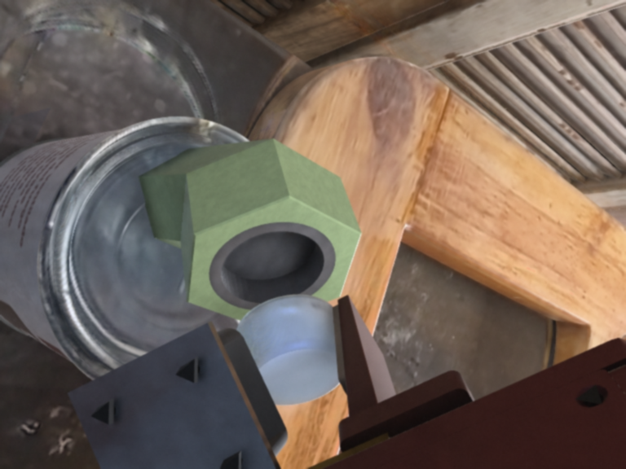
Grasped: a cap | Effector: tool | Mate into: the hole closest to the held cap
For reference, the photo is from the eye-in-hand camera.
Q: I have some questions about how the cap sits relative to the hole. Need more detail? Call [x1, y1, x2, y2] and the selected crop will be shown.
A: [120, 180, 370, 430]
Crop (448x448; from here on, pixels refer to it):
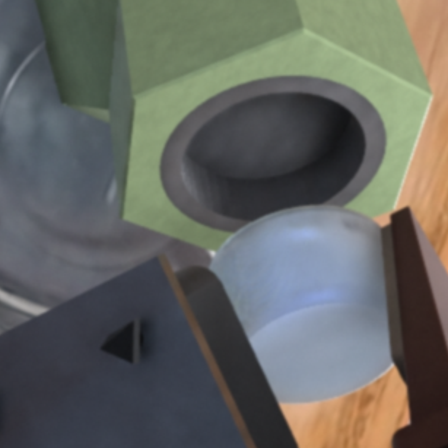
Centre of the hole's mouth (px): (275, 159)
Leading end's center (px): (300, 267)
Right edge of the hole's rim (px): (365, 138)
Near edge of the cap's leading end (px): (286, 208)
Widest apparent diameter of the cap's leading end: 188 px
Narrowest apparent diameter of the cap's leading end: 114 px
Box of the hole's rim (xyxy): [181, 92, 365, 220]
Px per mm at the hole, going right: 5.7
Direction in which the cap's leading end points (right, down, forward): [-0.21, -0.68, 0.70]
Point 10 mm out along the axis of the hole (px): (285, 202)
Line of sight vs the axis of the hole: 48.2°
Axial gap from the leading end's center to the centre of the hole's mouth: 19.9 mm
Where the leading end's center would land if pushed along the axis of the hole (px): (279, 179)
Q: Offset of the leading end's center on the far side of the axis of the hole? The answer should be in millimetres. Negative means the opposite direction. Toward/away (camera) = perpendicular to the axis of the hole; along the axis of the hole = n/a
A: 5.4
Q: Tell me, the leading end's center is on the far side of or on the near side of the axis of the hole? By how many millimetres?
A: Far side, 5.4 mm
